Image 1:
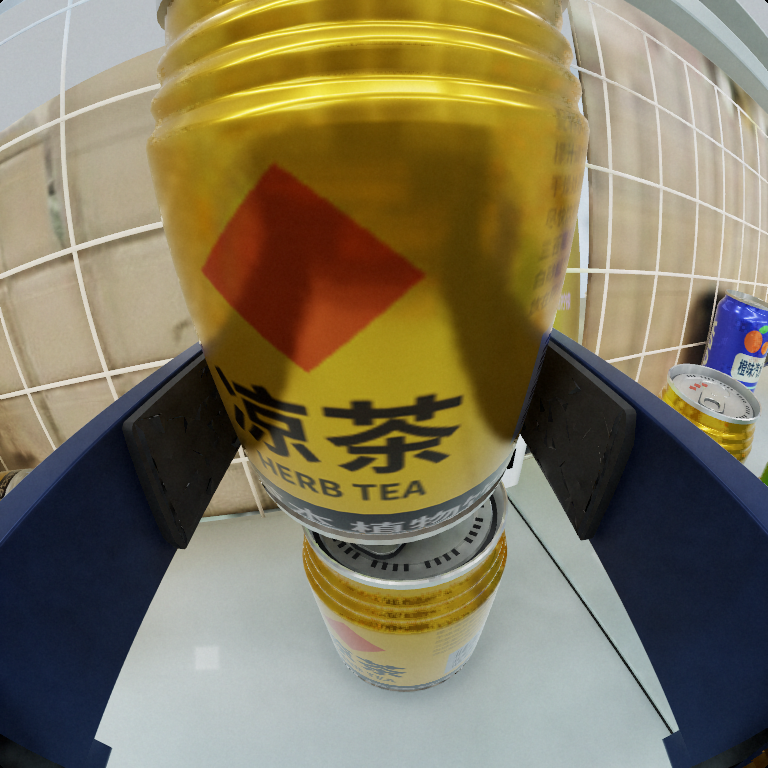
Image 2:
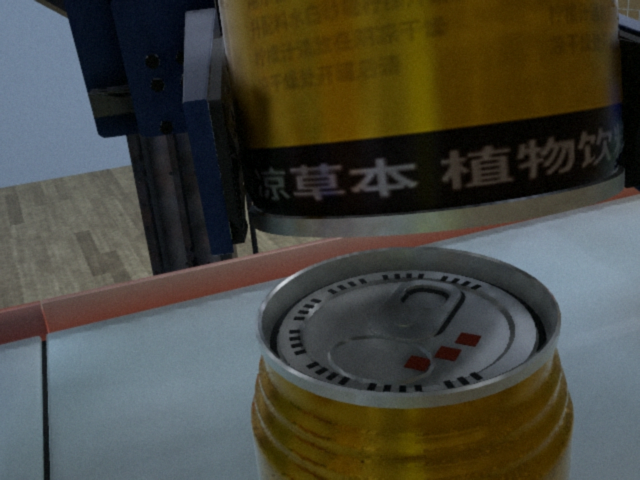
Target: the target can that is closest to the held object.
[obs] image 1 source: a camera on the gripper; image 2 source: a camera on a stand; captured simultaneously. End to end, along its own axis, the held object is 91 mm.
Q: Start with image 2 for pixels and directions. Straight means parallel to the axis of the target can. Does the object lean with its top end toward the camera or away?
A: away
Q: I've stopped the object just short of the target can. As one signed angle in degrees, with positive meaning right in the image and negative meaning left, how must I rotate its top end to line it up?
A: 4°
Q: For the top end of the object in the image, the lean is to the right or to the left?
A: left
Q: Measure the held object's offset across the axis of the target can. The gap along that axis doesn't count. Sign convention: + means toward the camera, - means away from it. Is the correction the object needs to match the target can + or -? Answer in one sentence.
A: The correction is -.
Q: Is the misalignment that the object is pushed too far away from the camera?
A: No
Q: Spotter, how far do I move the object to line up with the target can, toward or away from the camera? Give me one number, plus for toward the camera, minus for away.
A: -1.4 mm
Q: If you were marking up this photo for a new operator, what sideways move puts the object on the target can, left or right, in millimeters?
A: Left, 5.6 mm
